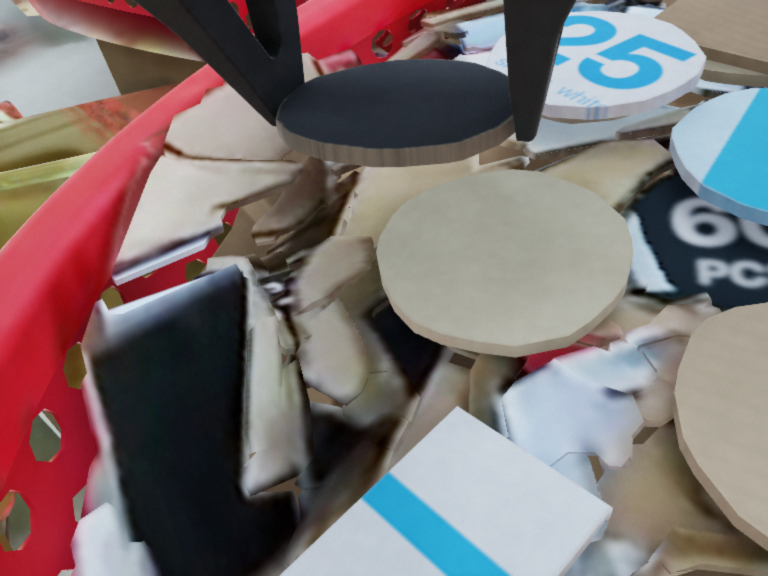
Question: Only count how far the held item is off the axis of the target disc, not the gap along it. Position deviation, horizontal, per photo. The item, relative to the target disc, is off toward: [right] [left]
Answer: Left
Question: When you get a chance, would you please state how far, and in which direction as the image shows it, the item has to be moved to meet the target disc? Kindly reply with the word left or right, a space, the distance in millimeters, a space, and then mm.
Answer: right 20.8 mm
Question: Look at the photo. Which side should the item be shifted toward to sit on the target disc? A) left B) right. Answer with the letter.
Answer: B
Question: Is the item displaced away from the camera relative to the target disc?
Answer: Yes
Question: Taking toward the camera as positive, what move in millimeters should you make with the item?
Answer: 12.9 mm
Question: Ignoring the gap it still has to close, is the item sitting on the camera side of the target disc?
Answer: No
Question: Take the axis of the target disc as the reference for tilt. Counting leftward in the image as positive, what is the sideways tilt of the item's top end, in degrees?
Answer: -2°
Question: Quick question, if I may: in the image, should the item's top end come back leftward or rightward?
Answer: It should come back 2° leftward.
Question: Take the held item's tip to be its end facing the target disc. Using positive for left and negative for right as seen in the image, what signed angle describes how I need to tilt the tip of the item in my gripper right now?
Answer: -2°
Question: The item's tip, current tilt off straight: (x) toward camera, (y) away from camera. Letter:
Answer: x
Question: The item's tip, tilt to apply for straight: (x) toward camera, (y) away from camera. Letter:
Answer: y
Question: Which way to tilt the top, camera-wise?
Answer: Toward the camera.
